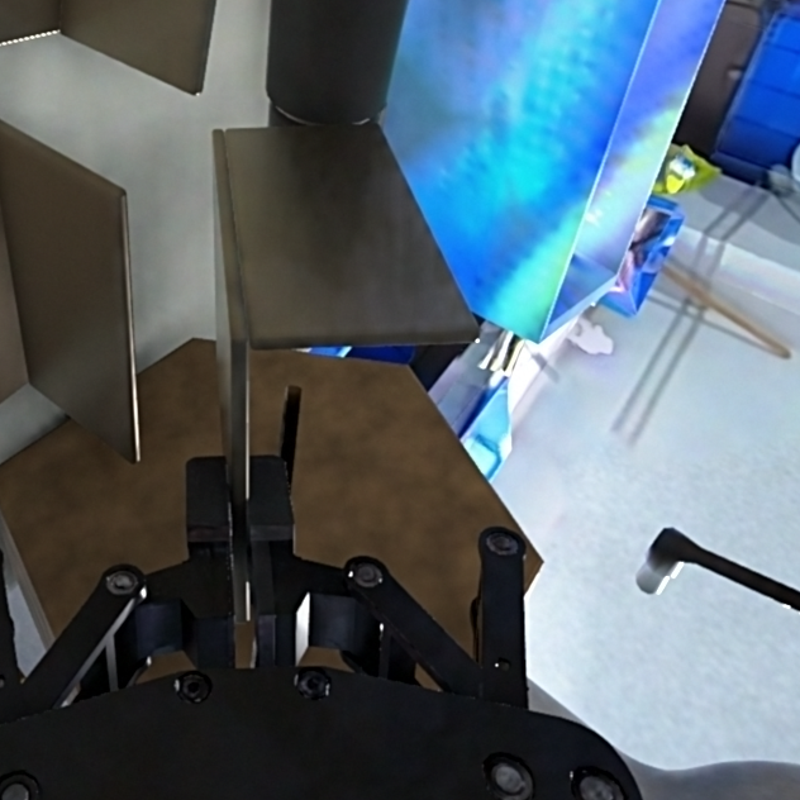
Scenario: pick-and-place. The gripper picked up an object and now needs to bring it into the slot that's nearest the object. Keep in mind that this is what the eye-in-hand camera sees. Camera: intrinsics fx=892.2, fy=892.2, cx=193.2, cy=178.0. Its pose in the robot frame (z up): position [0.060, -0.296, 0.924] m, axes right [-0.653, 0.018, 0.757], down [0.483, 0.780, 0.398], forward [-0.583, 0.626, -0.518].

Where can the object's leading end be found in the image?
[230, 470]

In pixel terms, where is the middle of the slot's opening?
[278, 518]

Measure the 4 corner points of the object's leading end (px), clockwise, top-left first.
[216, 362], [227, 362], [248, 621], [233, 622]

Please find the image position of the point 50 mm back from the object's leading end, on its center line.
[227, 295]

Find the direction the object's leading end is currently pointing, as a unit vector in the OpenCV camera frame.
[0.03, 0.88, 0.47]

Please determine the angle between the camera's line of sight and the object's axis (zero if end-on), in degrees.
44 degrees

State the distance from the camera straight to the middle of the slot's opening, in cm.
23.3 cm

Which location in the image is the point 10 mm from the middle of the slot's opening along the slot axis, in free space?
[280, 495]

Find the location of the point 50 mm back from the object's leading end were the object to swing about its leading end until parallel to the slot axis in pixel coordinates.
[231, 326]

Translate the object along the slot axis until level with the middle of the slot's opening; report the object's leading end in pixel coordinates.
[229, 509]

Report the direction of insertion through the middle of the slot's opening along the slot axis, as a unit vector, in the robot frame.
[0.00, 1.00, 0.00]

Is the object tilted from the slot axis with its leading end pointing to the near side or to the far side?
near side

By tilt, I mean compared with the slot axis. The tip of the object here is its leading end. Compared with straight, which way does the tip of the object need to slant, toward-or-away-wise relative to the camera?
Away from the camera

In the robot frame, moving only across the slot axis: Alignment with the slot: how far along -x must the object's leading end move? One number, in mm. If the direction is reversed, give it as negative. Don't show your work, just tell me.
5.8

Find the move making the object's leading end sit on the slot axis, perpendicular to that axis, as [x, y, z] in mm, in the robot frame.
[-5.8, 0.0, 10.7]

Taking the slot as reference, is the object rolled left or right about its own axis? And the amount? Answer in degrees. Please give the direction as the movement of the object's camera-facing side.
right, 12 degrees

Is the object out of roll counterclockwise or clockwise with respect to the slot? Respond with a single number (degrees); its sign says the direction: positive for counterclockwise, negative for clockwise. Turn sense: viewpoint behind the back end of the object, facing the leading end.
12

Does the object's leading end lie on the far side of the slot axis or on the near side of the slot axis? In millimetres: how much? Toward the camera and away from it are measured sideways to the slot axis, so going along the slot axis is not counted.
far side, 1.5 mm

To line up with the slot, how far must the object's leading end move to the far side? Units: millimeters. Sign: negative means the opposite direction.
-1.5

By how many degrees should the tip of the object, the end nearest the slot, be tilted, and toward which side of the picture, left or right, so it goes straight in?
2° to the left

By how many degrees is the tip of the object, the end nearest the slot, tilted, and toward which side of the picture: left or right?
2° to the right

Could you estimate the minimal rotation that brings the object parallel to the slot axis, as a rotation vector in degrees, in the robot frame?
[-8, 0, 8]
